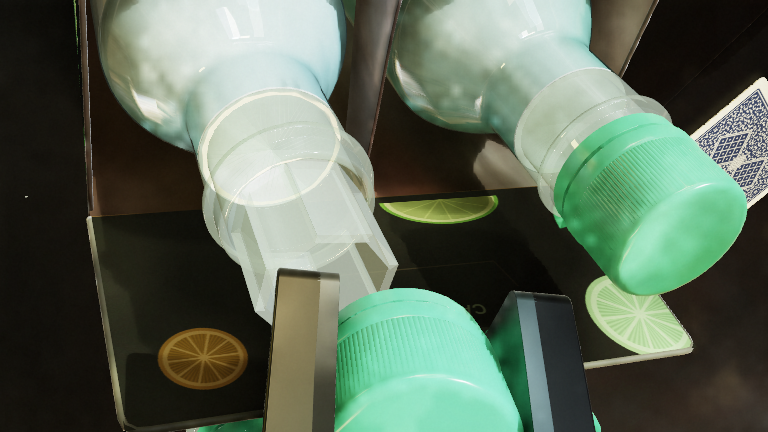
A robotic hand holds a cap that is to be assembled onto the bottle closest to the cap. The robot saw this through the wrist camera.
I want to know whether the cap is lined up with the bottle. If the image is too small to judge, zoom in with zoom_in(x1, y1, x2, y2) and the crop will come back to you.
zoom_in(160, 2, 590, 432)
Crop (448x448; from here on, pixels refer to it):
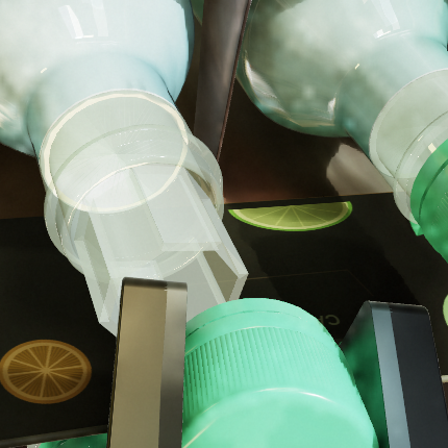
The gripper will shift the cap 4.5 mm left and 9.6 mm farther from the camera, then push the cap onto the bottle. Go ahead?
No. That move goes the wrong way. Swing the cap's back end 7° right and 22° farther from the camera, pivoting on its leading end. Move the cap 4.5 mm left and 9.6 mm closer to the camera. Then slide it straight on.
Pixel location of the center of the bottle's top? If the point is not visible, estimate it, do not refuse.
[175, 297]
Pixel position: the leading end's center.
[248, 379]
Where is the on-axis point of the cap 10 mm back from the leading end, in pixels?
[260, 428]
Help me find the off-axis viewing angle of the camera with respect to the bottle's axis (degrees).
49°
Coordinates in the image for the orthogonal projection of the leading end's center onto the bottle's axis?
[198, 354]
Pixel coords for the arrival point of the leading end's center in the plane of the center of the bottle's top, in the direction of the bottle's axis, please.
[224, 325]
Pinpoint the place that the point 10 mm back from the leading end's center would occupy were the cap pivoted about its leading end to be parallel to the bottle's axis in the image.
[277, 443]
